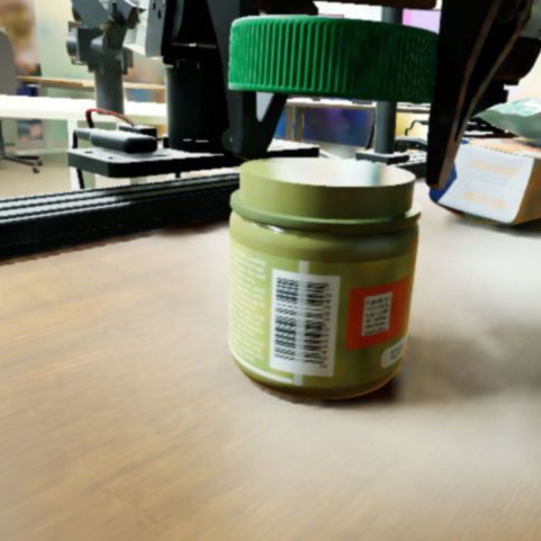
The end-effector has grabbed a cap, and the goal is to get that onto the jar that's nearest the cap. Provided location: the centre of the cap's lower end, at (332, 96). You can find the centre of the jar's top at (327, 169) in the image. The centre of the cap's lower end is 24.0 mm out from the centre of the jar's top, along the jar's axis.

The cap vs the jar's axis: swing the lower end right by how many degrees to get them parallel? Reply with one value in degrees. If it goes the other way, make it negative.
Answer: +1
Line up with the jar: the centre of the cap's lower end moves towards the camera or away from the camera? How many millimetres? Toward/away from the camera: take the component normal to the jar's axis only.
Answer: Can't tell exactly from this view: somewhere between 8 mm towards and 3 mm away. A closer look or another angle would help.
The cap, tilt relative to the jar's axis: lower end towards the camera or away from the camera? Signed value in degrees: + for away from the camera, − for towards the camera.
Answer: -1
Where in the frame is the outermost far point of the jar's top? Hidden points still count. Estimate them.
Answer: (328, 158)
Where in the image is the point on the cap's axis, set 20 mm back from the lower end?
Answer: (337, 30)
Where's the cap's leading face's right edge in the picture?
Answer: (435, 103)
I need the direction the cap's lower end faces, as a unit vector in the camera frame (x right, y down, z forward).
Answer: [-0.07, 0.95, 0.31]
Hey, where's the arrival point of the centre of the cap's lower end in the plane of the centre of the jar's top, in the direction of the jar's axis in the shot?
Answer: (327, 170)
